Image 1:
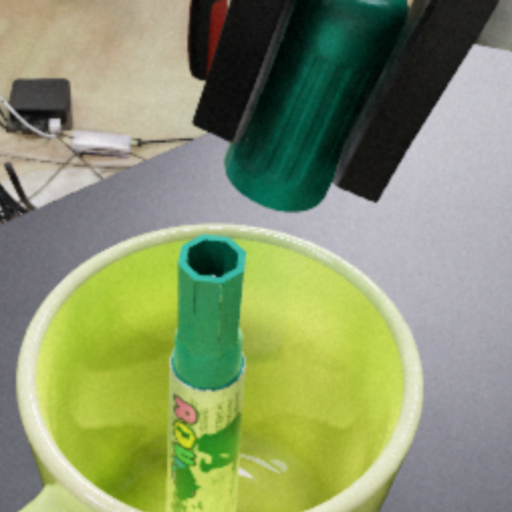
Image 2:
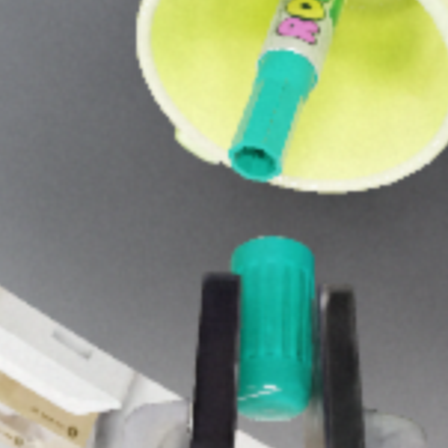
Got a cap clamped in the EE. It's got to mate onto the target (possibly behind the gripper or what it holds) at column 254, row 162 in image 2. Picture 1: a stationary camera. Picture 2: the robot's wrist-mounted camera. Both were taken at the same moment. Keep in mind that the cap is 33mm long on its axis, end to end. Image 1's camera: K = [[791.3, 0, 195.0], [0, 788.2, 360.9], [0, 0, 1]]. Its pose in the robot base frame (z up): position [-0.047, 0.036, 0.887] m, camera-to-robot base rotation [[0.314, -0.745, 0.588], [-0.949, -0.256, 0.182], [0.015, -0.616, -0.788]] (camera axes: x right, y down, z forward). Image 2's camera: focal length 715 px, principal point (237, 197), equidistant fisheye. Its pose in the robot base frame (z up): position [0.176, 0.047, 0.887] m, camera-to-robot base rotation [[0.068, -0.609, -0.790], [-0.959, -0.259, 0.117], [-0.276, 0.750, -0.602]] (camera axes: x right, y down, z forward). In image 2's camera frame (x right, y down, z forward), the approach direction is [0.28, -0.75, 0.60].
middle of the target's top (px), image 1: (212, 258)
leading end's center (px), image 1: (274, 174)
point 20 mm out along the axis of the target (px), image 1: (216, 171)
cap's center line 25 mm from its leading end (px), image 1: (335, 35)
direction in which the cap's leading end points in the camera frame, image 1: [-0.25, 0.56, 0.79]
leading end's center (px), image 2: (272, 260)
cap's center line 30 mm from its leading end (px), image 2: (269, 396)
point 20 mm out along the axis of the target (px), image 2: (229, 231)
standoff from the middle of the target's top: 23 mm
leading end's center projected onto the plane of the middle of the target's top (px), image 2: (297, 177)
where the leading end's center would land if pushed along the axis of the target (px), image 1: (262, 276)

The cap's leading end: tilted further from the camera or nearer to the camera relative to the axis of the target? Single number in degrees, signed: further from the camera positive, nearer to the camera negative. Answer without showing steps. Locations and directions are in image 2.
+3

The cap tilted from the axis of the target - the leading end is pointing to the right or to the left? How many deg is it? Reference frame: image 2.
left, 13°
